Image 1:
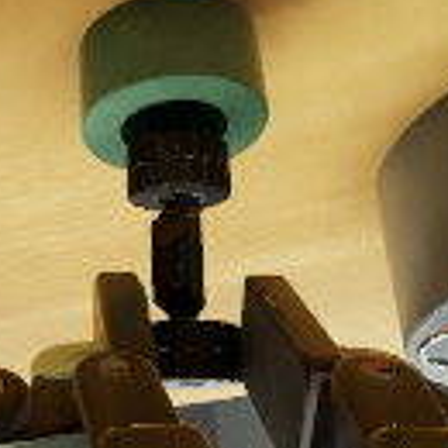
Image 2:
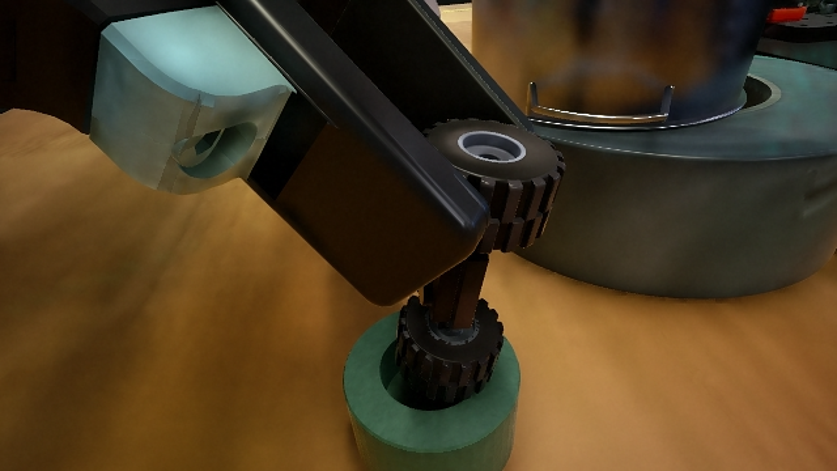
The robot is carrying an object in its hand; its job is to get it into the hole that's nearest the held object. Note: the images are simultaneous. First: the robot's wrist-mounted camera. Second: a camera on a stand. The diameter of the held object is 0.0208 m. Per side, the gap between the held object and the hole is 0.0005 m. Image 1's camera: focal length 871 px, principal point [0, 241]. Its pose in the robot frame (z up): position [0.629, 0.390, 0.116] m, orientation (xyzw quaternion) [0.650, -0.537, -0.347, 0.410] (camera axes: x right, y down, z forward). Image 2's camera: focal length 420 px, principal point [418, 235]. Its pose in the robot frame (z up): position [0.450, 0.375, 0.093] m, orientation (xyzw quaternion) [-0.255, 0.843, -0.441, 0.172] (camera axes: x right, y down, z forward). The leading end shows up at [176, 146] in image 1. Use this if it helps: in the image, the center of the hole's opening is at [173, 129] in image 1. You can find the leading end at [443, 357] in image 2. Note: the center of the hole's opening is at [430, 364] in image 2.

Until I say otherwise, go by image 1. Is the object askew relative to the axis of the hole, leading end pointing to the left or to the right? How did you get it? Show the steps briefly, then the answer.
Leading end at [176, 146]
30 mm back along its center line: [182, 289]
If it were straight, that would be at [188, 281]
The difference has a component of 6.2 px to the left
At about 5.26 px/mm, that's 6.2 / 5.26 = 1.2 mm
Its rear end leans asin(1.2 / 30) = 2° that way, so its leading end points to the right
Answer: Right

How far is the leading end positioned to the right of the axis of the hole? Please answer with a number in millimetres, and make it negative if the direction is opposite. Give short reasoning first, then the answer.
Leading end at [176, 146], hole at [173, 129]
Gap along the axis ≈ 2.4 mm
Pushed straight in, it lands at [175, 137]
Its miss has a component of 1.5 px to the right
Scale that way ≈ 4.97 px/mm
Offset = 1.5 / 4.97 = 0.3 mm
Answer: 0.3

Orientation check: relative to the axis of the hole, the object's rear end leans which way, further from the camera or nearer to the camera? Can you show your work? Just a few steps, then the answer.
If it were straight, the object would be seen about 59° from end-on
It's seen about 70° from end-on
Its rear end leans 70 - 59 = 11° further from the camera, so its leading end points nearer to the camera
Answer: Further

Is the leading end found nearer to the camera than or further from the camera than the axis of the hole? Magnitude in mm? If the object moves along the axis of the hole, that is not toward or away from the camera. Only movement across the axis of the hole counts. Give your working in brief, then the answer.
Image 1: leading end at [176, 146], hole at [173, 129]
Image 2: leading end at [443, 357], hole at [430, 364]
Let g be the gap along the axis, d the offset away from image 1's camera, and s the offset to the right in image 1
s ≈ 0.3 mm
In image 1 it looks 3.6 mm out along the axis: 0.85 g + 0.53 d = 3.6
In image 2 it looks 2.9 mm across the axis (right is positive): 0.97 d + 0.25 s = 2.9
Solving: g = 2.4 mm, d = 2.9 mm
Answer: Further, 2.9 mm
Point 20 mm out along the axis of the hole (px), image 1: [181, 217]
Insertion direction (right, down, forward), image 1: [0.01, -0.91, 0.42]
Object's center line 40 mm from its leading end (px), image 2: [479, 198]
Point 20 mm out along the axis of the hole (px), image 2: [425, 294]
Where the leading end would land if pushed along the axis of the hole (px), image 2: [444, 365]
